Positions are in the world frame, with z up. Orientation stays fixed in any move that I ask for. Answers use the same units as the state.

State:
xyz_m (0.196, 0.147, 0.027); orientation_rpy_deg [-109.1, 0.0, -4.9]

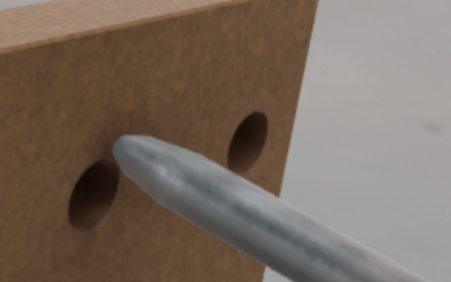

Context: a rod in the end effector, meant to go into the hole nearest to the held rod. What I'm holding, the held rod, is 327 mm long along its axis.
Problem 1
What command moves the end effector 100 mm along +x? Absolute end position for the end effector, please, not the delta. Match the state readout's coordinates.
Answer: (0.296, 0.147, 0.027)
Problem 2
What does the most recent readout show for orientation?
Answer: [-109.1, 0.0, -4.9]
